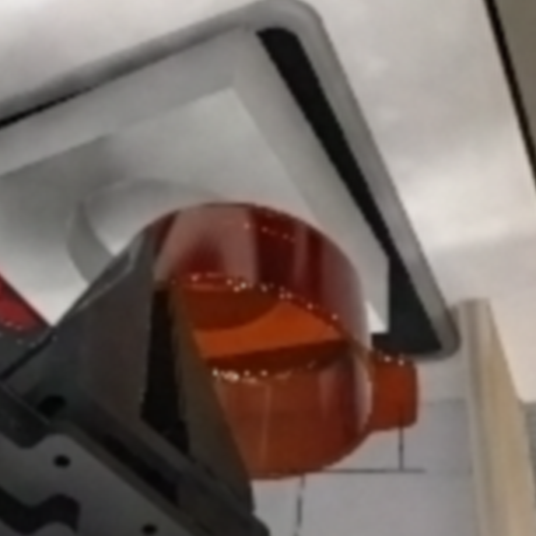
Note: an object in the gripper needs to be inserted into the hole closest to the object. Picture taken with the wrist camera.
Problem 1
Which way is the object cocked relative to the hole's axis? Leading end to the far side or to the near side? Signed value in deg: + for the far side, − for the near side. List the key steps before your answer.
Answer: Leading end at (237, 296)
30 mm back along its center line: (226, 368)
If it were straight, that would be at (221, 376)
The difference has a component of 8.0 px to the near side
At about 1.82 px/mm, that's 8.0 / 1.82 = 4.4 mm
Its rear end leans asin(4.4 / 30) = 8° that way, so its leading end points to the far side
Answer: 8

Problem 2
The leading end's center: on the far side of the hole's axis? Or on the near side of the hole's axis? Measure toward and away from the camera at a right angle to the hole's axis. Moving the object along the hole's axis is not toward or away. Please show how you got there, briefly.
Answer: Leading end at (237, 296), hole at (173, 262)
Gap along the axis ≈ 20.1 mm
Pushed straight in, it lands at (246, 250)
Its miss has a component of 29.3 px to the near side
Scale that way ≈ 1.81 px/mm
Offset = 29.3 / 1.81 = 16.2 mm
Answer: near side
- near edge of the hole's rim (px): (188, 183)
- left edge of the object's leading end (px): (120, 268)
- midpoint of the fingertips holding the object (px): (144, 252)
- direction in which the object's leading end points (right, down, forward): [0.20, -0.57, 0.79]
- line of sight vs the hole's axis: 51°
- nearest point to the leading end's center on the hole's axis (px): (161, 306)
